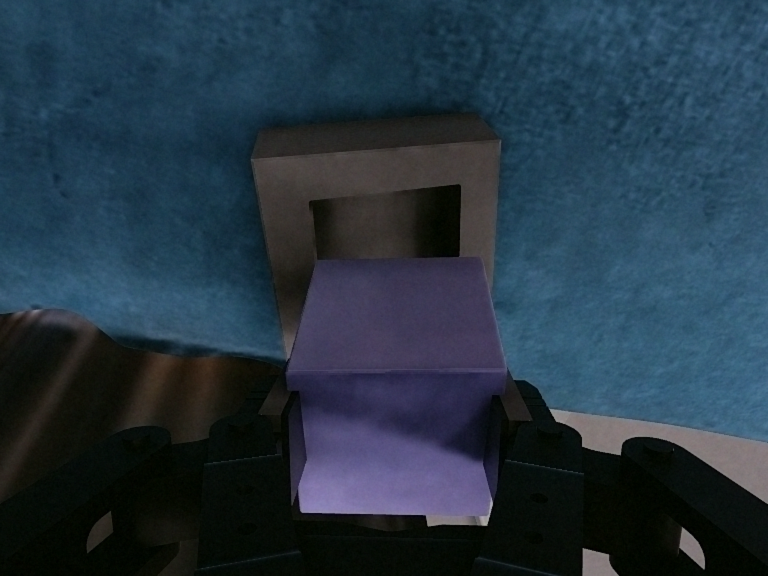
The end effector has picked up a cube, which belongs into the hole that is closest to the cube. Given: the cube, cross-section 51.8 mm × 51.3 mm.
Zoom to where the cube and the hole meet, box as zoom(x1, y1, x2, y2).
zoom(160, 30, 610, 480)
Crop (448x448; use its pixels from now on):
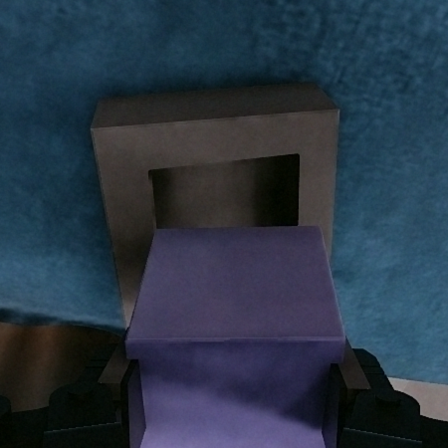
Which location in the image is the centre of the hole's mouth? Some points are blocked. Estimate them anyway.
(225, 229)
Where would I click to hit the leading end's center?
(235, 294)
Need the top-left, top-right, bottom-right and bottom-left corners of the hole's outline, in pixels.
(143, 167), (299, 153), (296, 283), (160, 297)
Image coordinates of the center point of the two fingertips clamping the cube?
(234, 369)
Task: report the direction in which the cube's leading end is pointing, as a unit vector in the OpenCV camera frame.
[0.04, -0.53, 0.84]
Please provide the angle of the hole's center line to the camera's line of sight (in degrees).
29
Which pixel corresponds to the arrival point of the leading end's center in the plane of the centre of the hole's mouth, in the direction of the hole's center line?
(225, 243)
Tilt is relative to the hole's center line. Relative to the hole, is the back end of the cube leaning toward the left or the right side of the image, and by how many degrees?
Toward the left side, 8 degrees
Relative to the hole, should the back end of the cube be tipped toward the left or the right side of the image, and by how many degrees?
Toward the right side, 8 degrees
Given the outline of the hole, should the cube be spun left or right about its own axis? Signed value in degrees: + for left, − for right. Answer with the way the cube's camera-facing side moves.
2
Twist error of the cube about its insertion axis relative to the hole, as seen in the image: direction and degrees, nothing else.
clockwise 2°
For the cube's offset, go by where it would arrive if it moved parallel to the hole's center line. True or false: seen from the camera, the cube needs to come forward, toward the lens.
True
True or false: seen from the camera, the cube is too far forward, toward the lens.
False
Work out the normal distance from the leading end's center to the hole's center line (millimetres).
6
